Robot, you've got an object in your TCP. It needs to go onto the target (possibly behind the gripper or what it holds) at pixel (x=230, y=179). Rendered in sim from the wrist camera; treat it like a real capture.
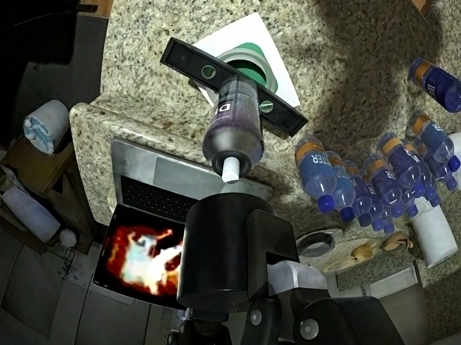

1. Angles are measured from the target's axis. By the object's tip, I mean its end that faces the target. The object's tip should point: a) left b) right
b

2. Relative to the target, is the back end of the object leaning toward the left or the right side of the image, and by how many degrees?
Toward the right side, 5 degrees

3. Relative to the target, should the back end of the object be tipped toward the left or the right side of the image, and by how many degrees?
Toward the left side, 5 degrees

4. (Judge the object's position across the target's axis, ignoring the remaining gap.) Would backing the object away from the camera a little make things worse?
No

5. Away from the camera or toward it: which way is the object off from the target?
toward

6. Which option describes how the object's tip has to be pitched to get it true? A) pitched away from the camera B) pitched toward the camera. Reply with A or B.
B

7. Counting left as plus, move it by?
3.0 mm
